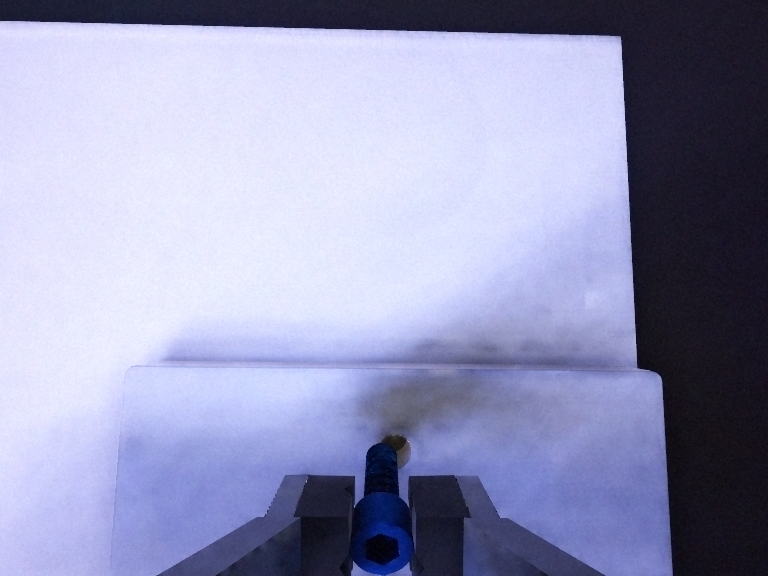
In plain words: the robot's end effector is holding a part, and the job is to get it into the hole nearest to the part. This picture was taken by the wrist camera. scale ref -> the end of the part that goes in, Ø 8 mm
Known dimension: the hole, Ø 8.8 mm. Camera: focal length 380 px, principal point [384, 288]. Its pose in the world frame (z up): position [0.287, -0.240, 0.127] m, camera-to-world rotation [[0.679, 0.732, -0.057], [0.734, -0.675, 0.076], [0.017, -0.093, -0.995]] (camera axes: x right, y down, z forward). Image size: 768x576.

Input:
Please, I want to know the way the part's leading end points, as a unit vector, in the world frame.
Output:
[-0.22, 0.22, -0.95]
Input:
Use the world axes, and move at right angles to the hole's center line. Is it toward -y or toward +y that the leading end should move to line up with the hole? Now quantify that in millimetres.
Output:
+y, 2 mm
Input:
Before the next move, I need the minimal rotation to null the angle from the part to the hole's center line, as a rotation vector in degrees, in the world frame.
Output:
[-13, -13, 0]
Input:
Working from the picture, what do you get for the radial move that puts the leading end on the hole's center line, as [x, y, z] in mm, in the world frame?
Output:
[2.7, 2.5, 0.0]
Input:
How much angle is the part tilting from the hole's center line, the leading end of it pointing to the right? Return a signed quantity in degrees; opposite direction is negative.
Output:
2
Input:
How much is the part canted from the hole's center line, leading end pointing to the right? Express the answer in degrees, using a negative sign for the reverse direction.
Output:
2
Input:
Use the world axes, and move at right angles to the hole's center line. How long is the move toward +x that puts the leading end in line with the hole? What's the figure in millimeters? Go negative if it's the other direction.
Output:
3
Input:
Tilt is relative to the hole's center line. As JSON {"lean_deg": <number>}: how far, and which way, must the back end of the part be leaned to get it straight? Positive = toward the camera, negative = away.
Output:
{"lean_deg": 18}
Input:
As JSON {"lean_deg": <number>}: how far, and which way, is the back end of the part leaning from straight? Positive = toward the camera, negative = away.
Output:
{"lean_deg": -18}
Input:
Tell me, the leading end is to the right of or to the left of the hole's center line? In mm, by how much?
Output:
left, 4 mm
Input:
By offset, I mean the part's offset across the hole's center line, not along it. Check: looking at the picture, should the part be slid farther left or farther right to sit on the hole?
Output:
Farther right
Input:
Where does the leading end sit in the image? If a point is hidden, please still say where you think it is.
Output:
[381, 455]
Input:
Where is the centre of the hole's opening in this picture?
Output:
[394, 451]
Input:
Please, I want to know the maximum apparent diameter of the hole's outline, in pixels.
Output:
34 px
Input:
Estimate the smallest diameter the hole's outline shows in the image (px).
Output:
32 px
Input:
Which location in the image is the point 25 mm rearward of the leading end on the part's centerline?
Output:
[381, 536]
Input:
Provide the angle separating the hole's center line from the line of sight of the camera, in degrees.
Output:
18°
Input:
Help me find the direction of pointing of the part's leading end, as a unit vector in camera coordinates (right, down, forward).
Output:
[-0.01, -0.22, 0.98]
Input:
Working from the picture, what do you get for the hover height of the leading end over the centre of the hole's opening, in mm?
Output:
4 mm
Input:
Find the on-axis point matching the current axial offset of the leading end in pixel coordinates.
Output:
[395, 456]
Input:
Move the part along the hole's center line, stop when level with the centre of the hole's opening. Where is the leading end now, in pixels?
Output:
[381, 450]
